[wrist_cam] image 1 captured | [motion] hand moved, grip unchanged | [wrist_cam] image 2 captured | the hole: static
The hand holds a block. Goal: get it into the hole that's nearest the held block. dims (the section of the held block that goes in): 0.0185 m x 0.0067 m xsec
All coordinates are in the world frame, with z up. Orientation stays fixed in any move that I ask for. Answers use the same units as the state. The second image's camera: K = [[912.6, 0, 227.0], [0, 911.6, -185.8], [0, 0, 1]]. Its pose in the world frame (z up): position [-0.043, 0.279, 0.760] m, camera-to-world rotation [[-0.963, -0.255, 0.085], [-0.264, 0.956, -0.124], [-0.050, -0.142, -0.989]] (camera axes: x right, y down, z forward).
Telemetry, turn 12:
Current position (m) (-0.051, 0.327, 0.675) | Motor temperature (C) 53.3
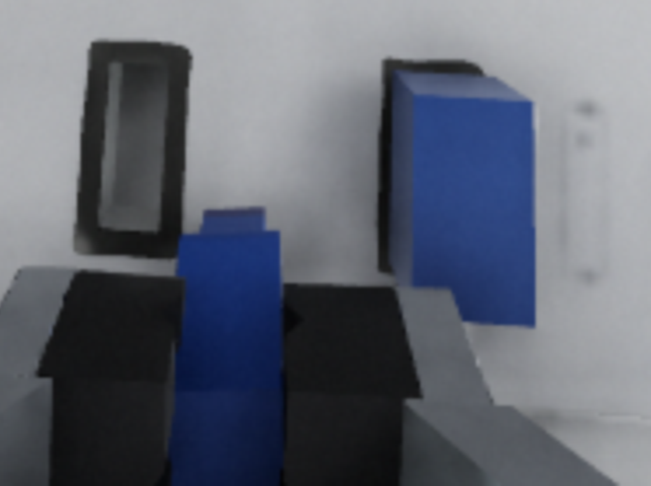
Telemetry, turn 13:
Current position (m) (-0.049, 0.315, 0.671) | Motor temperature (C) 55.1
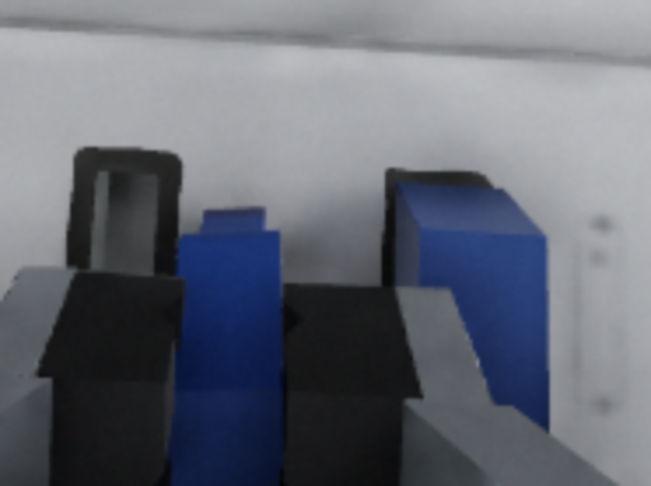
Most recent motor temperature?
55.1 C

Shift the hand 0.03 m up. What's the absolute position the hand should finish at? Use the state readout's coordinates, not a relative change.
(-0.049, 0.315, 0.701)
